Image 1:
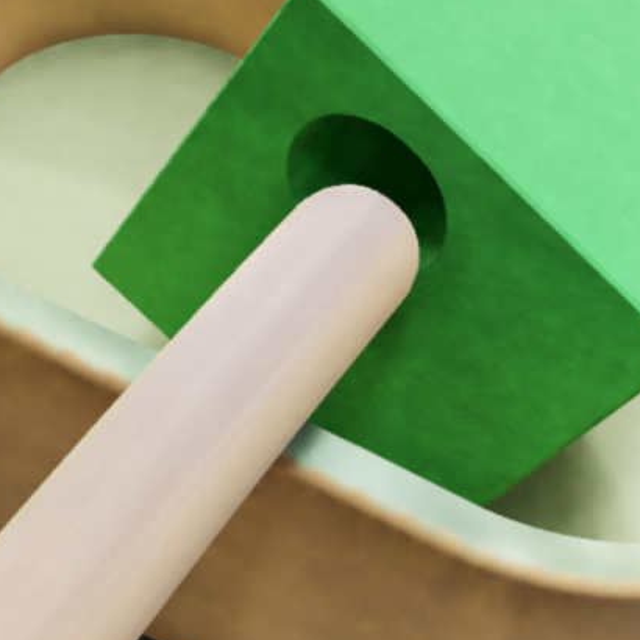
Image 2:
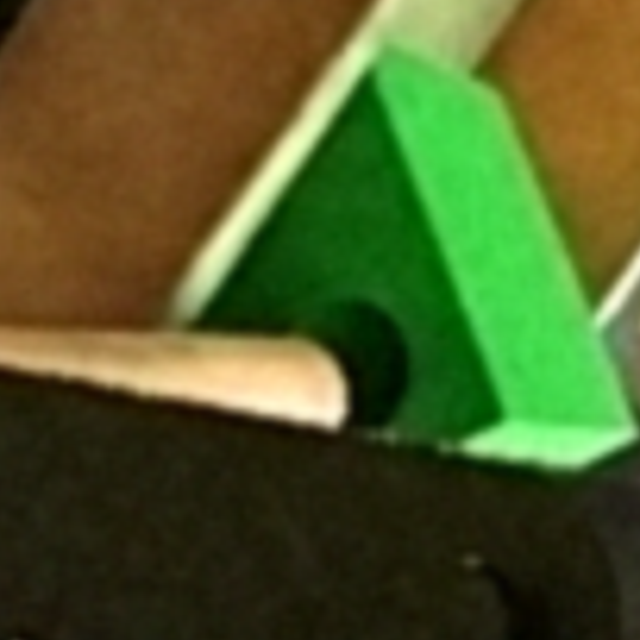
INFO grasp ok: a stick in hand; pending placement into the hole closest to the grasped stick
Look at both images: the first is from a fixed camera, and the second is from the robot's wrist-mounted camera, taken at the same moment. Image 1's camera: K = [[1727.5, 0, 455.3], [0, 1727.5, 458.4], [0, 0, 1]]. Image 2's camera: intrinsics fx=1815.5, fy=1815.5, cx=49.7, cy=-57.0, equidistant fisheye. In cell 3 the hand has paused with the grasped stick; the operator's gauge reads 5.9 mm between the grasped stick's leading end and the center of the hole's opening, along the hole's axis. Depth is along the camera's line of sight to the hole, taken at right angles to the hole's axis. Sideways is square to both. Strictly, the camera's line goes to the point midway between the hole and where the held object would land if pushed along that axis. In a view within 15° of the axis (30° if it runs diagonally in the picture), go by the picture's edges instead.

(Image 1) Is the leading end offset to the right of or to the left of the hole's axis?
right

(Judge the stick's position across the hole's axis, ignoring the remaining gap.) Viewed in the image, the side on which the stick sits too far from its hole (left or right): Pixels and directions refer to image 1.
Right

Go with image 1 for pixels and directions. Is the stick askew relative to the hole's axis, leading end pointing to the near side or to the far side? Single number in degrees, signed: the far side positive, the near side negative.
+4

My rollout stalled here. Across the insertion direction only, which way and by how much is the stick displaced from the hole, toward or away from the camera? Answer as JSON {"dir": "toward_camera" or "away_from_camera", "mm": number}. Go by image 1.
{"dir": "toward_camera", "mm": 3}

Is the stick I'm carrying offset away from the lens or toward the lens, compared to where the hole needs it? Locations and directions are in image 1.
It's offset toward the lens.

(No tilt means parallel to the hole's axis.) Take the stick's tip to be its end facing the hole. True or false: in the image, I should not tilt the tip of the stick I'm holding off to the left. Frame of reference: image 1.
True

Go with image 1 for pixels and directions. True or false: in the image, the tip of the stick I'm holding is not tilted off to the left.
False
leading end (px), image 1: (369, 229)
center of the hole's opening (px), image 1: (365, 196)
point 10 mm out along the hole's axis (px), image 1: (320, 243)
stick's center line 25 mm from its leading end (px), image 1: (265, 359)
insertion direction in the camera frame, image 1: [0.46, -0.61, 0.65]
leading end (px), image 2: (308, 396)
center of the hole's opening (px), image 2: (341, 372)
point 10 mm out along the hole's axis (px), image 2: (303, 367)
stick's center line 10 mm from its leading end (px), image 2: (267, 397)
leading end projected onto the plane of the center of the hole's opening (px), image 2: (330, 398)
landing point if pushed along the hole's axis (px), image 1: (395, 202)
